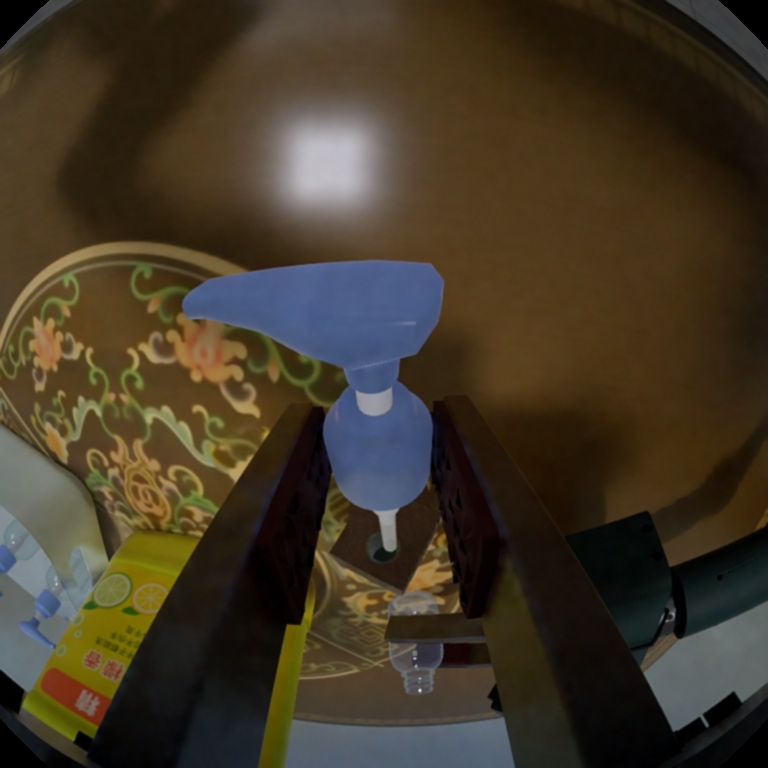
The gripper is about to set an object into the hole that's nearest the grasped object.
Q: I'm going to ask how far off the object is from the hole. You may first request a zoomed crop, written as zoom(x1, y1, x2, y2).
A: zoom(340, 490, 440, 590)
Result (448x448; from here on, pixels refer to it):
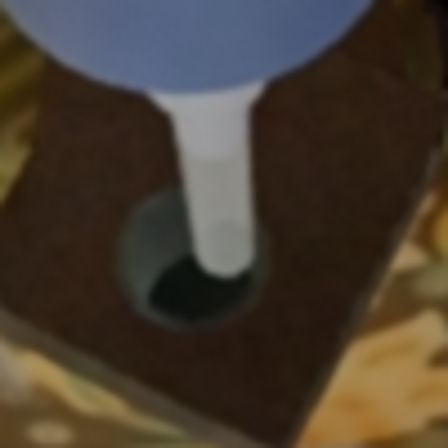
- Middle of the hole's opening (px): (192,257)
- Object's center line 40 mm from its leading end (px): (203,46)
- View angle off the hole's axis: 12°
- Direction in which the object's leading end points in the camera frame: [0.05, 0.68, 0.73]
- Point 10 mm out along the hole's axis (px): (186,230)

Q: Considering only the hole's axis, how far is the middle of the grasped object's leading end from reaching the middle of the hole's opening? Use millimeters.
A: Hard to tell from nearly end-on: about 0 to 7 mm. A look from the side would settle it.
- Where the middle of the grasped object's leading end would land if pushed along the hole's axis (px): (225,250)
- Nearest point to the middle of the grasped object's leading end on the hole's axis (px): (192,255)

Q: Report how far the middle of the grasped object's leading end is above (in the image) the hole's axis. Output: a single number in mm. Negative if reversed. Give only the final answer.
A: 0.6

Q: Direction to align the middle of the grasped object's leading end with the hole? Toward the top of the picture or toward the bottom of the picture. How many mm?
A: Down, 0.6 mm

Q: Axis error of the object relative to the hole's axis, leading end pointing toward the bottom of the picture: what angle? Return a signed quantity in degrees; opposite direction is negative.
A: 5

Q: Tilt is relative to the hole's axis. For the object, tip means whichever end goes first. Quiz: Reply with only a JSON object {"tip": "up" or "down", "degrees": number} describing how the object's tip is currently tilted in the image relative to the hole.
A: {"tip": "down", "degrees": 5}
